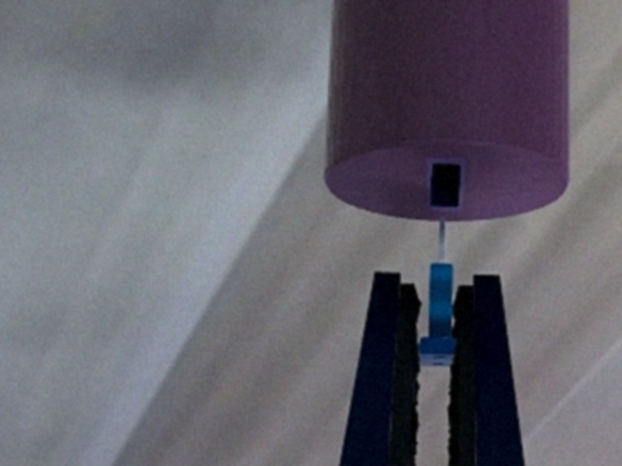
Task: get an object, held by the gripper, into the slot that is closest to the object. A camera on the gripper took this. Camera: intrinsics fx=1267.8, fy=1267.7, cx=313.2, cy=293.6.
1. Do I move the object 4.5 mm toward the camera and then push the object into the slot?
No. Swing the object's back end 5.5° toward the camera, pivoting on its leading end. Then make that move, and push it straight in.
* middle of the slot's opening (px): [445, 186]
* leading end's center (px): [441, 226]
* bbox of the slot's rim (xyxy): [430, 163, 461, 206]
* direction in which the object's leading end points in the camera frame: [0.04, -0.99, 0.14]
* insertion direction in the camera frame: [0.05, -0.97, 0.23]
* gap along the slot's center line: 4.4 mm
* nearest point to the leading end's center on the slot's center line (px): [444, 216]
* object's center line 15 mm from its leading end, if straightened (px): [439, 330]
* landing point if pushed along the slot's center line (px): [442, 196]
